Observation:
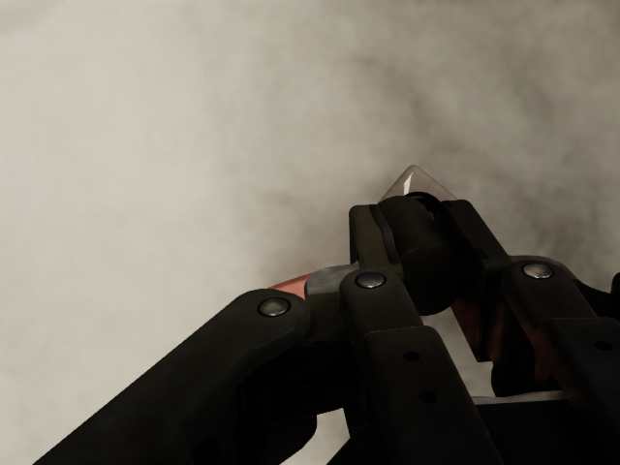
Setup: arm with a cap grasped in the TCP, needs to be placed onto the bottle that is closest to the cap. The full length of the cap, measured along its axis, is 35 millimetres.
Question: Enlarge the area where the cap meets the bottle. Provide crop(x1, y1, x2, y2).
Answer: crop(320, 130, 500, 310)
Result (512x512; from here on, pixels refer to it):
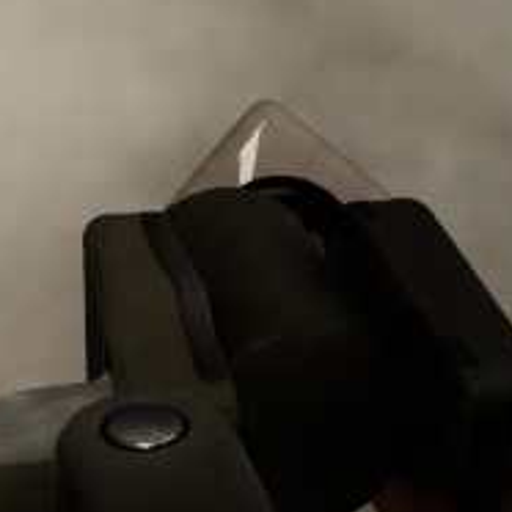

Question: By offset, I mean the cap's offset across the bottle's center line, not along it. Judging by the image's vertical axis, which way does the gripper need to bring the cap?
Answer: Up

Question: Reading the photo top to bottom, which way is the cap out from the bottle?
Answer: Toward the bottom

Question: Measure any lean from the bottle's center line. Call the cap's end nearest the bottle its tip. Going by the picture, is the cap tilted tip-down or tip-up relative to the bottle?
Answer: tip-up

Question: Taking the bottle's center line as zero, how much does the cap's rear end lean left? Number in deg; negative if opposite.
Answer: -9

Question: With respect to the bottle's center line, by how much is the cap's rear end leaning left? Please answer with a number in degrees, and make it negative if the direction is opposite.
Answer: -9
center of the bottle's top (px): (296, 255)
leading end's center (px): (222, 274)
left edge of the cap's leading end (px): (130, 279)
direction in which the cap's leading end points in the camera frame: [-0.06, -0.35, 0.94]

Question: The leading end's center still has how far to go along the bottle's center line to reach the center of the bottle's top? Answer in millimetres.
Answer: Hard to tell when looking along the axis: probably 0 to 18 mm. A look from the side would settle it.
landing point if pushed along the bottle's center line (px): (220, 274)
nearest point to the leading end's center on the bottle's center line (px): (303, 254)
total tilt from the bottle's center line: 22 degrees
